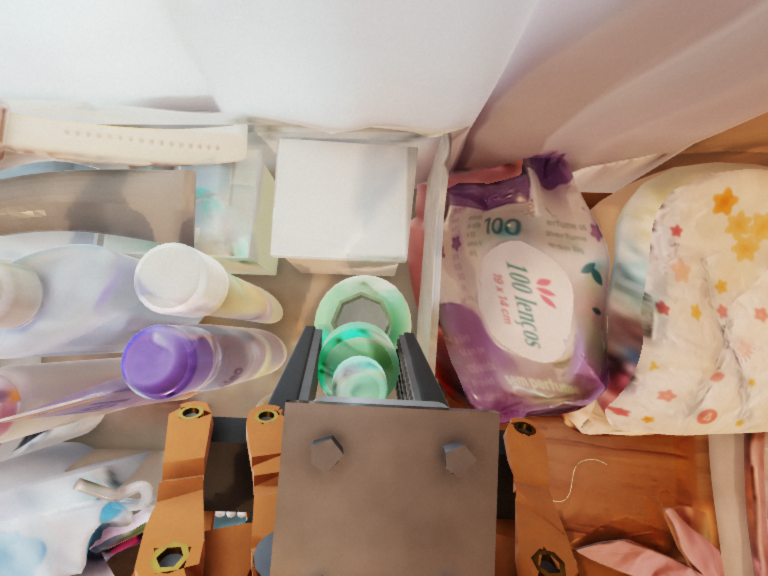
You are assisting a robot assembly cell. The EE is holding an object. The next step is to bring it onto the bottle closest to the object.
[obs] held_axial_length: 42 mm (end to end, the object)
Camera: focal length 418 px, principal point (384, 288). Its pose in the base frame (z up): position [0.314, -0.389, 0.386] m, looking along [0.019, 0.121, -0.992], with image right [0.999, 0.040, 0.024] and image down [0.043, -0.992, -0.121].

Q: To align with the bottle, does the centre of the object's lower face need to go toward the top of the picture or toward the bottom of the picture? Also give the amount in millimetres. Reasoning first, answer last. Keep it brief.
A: Bottom at (357, 358), bottle at (361, 321)
Gap along the axis ≈ 6.8 mm
Pushed straight on, it lands at (358, 358)
Its miss has a component of 36.3 px toward the bottom of the picture
Scale that way ≈ 2.19 px/mm
Offset = 36.3 / 2.19 = 16.6 mm
Answer: up, 16.6 mm
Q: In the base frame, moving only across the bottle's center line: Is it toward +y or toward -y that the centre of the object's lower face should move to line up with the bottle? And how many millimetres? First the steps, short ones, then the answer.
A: Move to the right ≈ 1.4 mm, along [1.00, 0.04, 0.00]
Move toward the bottom of the picture ≈ -16.6 mm, along [0.04, -1.00, 0.00]
y: 1.4 × 0.04 + -16.6 × -1.0 = 16.7 mm
Answer: +y, 16.7 mm
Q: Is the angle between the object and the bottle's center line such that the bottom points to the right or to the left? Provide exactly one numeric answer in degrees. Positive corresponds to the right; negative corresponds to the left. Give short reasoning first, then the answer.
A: Bottom at (357, 358)
30 mm back along its center line: (359, 380)
If it were straight, that would be at (354, 362)
The difference has a component of 4.5 px to the right
At about 2.7 px/mm, that's 4.5 / 2.7 = 1.7 mm
Its top leans asin(1.7 / 30) = 3° that way, so its bottom points to the left
Answer: -3
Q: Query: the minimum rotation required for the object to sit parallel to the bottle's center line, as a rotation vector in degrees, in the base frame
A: [-13, -4, 0]
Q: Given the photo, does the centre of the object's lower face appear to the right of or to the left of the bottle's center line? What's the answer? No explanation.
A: left
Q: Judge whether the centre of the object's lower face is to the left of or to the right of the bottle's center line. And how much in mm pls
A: left, 1.4 mm
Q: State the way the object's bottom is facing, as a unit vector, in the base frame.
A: [-0.06, 0.22, -0.97]
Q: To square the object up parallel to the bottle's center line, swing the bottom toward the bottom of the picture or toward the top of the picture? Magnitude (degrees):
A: down, 13°
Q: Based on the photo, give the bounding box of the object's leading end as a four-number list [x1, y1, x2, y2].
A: [319, 321, 395, 395]
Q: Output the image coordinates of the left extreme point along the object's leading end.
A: (319, 359)
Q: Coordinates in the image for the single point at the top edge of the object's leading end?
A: (358, 321)
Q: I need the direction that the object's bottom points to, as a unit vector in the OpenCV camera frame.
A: [-0.08, -0.10, 0.99]
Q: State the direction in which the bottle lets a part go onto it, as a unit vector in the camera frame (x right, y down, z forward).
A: [-0.02, 0.12, 0.99]
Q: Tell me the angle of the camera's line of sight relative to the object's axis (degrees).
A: 15°
